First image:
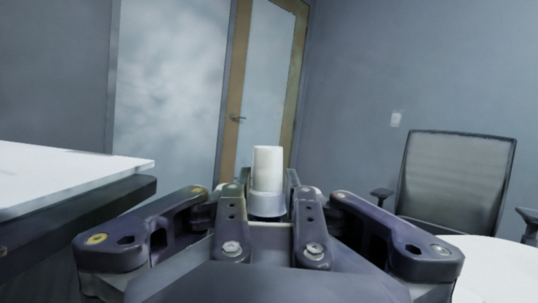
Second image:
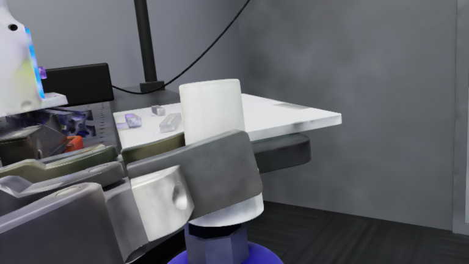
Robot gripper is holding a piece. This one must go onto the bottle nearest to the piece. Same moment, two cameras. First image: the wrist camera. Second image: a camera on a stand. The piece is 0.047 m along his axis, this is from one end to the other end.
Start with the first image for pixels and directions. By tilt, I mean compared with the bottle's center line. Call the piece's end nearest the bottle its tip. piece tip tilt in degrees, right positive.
6

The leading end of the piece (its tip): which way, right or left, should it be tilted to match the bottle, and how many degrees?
Left, 6°

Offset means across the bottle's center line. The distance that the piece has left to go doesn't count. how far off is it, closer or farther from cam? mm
farther, 4 mm

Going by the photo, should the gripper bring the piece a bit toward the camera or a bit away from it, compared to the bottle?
A bit toward the camera, 4 mm.
